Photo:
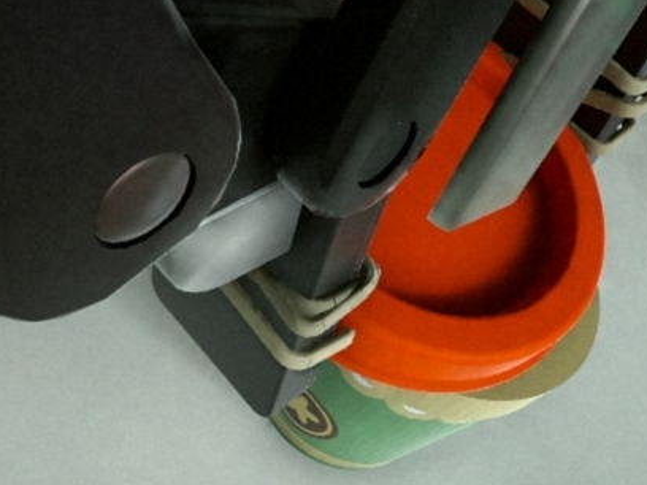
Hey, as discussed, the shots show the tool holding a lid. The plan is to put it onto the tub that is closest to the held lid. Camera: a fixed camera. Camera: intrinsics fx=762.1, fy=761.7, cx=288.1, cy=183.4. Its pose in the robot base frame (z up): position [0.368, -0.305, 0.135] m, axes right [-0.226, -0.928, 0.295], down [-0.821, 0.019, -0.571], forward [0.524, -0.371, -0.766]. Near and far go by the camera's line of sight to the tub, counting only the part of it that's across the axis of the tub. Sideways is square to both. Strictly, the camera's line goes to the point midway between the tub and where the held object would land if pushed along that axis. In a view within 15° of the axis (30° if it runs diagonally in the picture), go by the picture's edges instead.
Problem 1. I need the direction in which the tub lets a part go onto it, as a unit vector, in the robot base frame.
[0.00, 0.00, -1.00]
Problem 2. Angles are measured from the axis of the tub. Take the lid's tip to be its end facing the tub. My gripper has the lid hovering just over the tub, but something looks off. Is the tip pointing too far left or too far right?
Too far left.
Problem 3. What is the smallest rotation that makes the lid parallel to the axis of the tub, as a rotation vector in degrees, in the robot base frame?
[-3, 6, 0]
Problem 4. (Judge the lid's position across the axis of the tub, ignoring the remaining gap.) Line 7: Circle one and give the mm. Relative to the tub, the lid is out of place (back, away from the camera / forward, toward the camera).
Forward, toward the camera, 13 mm
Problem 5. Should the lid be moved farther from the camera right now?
Yes
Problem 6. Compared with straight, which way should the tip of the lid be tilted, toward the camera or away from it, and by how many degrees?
Toward the camera, 2°
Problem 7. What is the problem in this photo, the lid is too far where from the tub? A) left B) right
A
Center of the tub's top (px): [460, 248]
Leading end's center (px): [402, 185]
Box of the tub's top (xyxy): [313, 127, 599, 399]
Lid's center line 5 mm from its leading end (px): [423, 165]
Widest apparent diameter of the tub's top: 323 px
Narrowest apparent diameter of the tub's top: 232 px
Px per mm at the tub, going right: 6.9
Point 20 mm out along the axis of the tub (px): [533, 169]
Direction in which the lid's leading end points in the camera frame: [-0.36, 0.48, 0.80]
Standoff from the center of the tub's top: 16 mm
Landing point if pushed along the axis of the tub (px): [356, 249]
